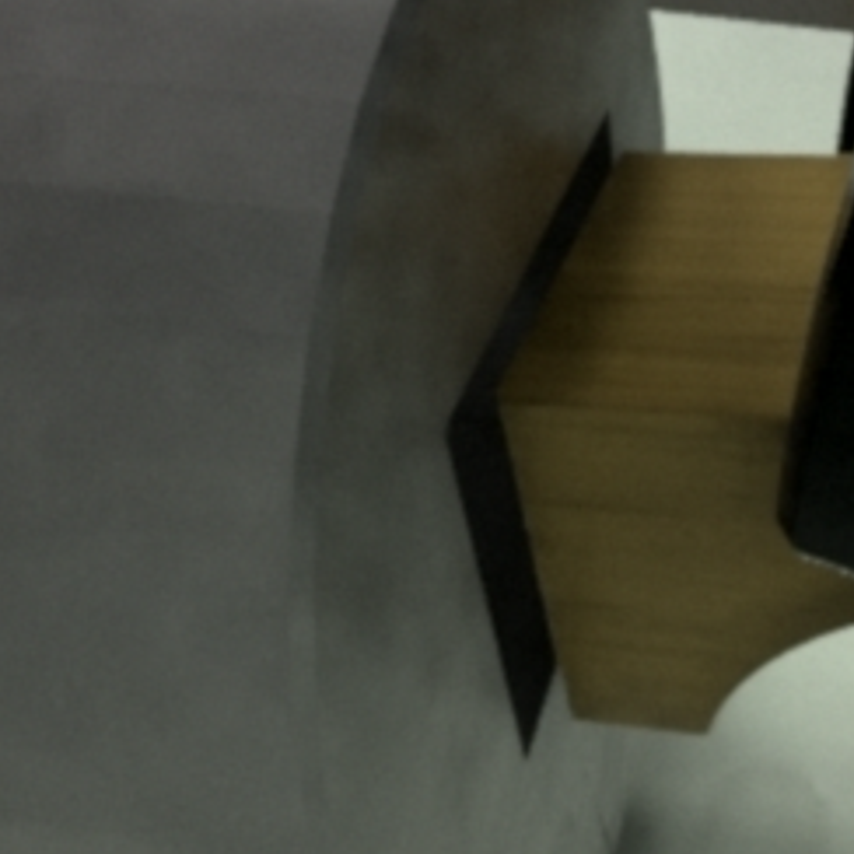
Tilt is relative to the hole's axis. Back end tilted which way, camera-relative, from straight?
Toward the camera.
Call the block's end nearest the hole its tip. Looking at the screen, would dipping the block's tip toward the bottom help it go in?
No
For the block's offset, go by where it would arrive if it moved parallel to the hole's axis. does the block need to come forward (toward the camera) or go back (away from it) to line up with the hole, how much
forward, 2.8 mm
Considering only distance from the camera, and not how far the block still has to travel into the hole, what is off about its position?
It is too far from the camera
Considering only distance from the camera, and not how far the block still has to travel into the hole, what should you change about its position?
Move it closer to the camera
